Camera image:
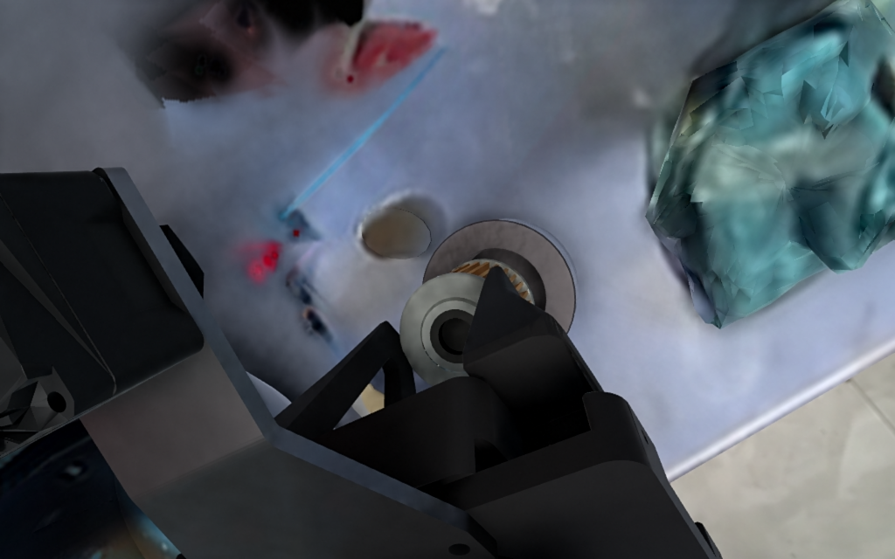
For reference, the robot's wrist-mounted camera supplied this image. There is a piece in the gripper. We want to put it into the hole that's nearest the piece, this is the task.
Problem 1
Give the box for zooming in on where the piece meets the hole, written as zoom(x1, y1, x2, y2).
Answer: zoom(380, 220, 600, 440)
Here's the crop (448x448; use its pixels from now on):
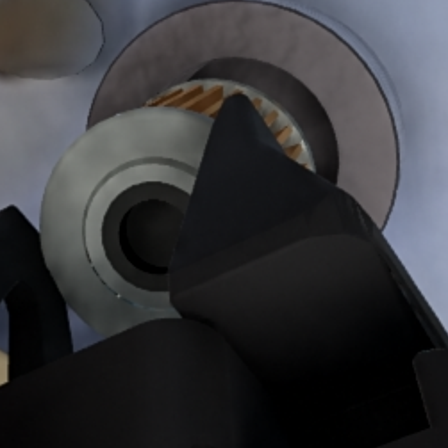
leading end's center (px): [213, 179]
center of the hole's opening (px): [235, 159]
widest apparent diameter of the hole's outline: 206 px
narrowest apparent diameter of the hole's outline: 198 px
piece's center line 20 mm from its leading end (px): [193, 199]
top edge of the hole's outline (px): [236, 56]
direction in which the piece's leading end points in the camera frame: [0.26, -0.14, 0.95]

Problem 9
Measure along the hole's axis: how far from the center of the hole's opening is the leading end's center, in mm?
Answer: Hard to tell from nearly end-on: roughly 0 to 17 mm. A side view would settle it.
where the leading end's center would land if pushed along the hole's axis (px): [219, 174]
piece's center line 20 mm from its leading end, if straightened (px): [191, 197]

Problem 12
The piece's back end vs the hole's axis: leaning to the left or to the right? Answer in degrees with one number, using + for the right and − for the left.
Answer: 1

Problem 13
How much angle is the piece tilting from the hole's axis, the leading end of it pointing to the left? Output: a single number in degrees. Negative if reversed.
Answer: 1

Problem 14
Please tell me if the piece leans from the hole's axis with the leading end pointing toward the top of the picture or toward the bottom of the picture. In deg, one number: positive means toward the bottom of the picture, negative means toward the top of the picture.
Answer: -1

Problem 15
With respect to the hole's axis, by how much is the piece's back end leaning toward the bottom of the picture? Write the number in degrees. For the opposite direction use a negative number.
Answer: 1

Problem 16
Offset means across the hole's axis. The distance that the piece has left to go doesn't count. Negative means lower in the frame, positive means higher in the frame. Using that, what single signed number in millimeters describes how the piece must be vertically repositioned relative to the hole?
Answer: +4 mm

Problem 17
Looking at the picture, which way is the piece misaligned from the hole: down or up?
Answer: Down
